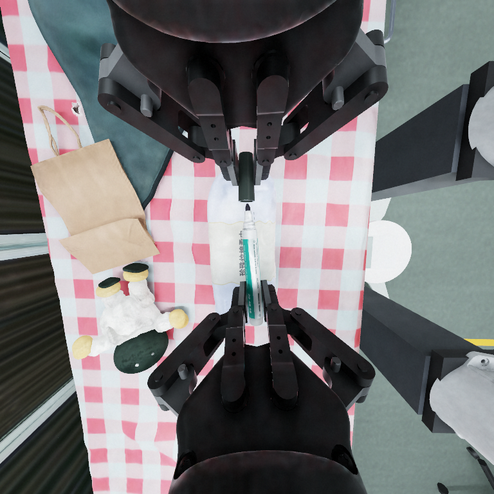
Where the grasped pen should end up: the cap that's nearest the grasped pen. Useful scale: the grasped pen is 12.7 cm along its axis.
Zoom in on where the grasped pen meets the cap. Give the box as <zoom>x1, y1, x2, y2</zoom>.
<zoom>190, 170, 290, 270</zoom>
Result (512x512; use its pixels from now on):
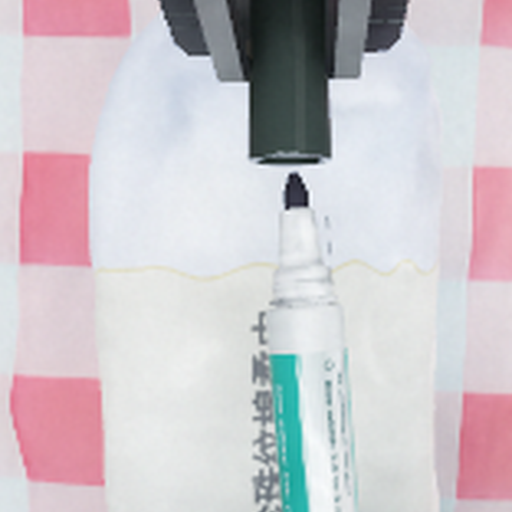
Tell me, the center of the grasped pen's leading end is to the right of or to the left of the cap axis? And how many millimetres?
Right, 0.7 mm
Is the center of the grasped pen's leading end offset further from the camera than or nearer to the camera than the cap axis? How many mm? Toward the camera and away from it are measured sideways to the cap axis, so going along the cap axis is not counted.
Can't tell exactly from this view: probably between 4.0 mm nearer and 16.0 mm further. I'd look again from closer, or from another side.
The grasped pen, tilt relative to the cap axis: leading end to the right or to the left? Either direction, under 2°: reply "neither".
Left
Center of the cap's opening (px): (290, 161)
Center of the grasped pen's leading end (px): (293, 171)
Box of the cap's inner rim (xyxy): [257, 156, 323, 165]
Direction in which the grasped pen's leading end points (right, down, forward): [-0.08, -0.99, -0.10]
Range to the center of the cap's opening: 17.2 cm
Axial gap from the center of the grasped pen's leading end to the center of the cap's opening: 1.5 mm
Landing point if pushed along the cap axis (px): (293, 164)
